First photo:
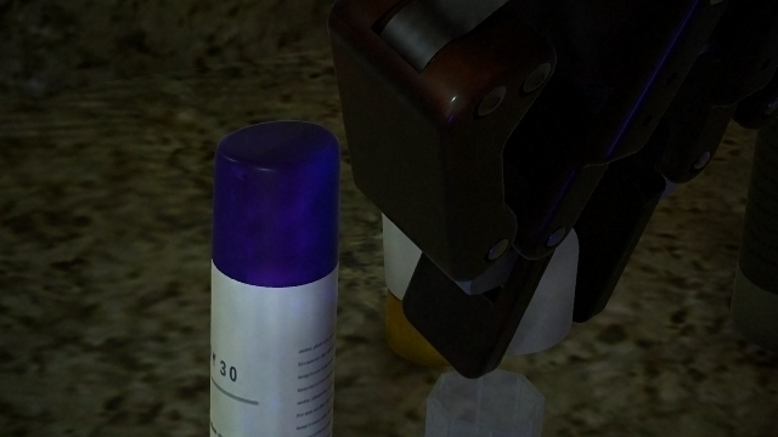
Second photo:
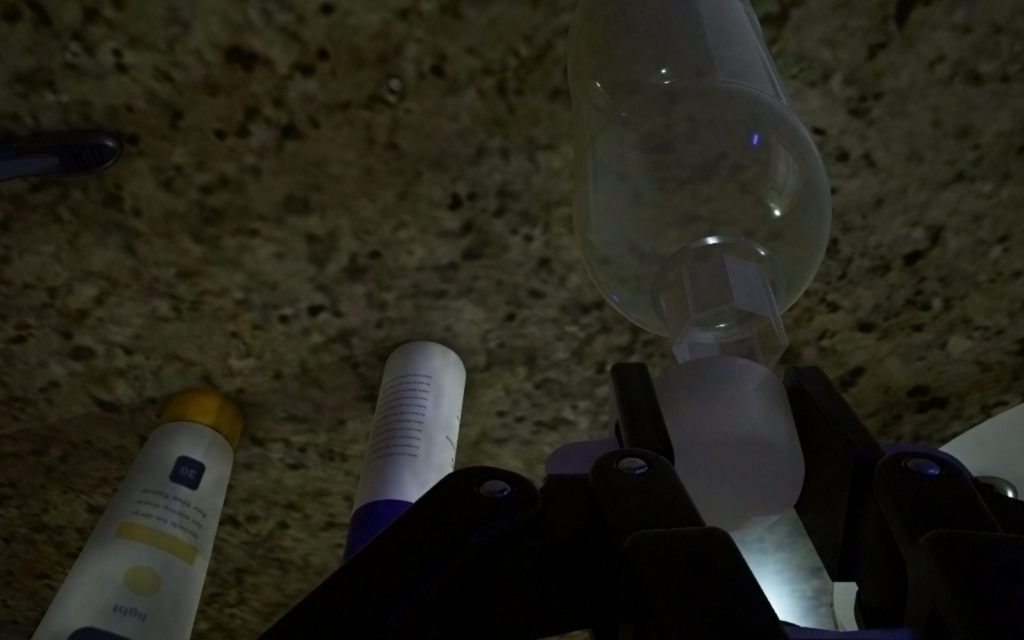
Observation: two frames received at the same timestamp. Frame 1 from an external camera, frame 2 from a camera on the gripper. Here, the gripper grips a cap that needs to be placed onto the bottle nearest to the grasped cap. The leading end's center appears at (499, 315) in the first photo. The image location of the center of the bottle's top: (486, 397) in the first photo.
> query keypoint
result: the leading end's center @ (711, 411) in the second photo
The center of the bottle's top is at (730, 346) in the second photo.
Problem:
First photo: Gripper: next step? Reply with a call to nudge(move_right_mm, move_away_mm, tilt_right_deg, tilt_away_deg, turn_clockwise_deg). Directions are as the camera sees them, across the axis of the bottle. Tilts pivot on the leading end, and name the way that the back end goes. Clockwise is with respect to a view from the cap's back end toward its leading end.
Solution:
nudge(-1.1, -6.0, -1, 0, 0)
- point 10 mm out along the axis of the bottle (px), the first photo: (490, 354)
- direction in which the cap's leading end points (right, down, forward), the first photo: [-0.06, 0.86, 0.50]
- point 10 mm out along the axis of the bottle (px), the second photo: (738, 381)
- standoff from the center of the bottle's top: 15.0 mm
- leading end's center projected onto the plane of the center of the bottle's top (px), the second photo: (701, 357)
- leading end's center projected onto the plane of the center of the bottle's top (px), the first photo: (493, 380)
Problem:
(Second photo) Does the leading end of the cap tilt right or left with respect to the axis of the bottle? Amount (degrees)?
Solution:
0 degrees
